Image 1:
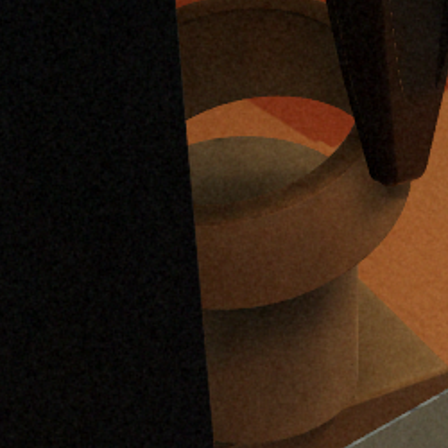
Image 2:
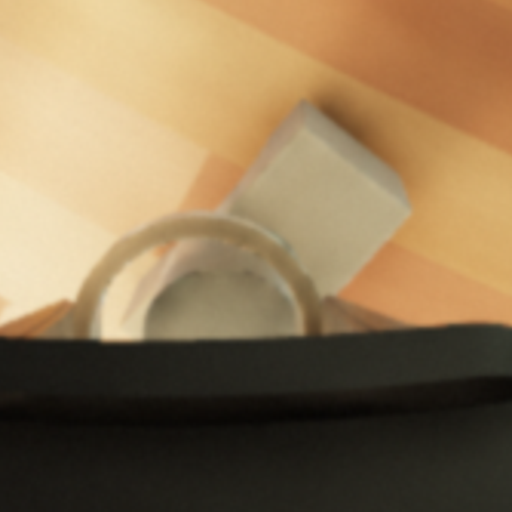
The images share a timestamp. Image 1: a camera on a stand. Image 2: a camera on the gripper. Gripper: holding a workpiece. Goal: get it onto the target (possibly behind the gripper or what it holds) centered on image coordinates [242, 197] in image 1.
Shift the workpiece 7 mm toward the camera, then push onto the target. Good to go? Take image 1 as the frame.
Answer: No. That move goes the wrong way. Tilt the workpiece's rear end 11° right and 11° away from the camera, pivoting on its leading end. Shift the workpiece 7 mm away from the camera. Then guide it straight on.
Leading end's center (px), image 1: (252, 191)
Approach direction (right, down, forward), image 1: [0.00, 0.81, 0.58]
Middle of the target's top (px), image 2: (222, 341)
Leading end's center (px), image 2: (198, 324)
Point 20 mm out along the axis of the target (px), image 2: (211, 393)
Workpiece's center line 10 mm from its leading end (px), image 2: (198, 335)
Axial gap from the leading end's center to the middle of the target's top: 5 mm
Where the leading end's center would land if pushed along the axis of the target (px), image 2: (201, 312)
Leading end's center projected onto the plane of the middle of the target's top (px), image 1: (253, 227)
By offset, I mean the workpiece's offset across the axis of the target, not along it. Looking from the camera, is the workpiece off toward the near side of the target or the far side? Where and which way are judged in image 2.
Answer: Near side
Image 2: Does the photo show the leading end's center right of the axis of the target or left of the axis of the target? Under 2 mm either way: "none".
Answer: Left
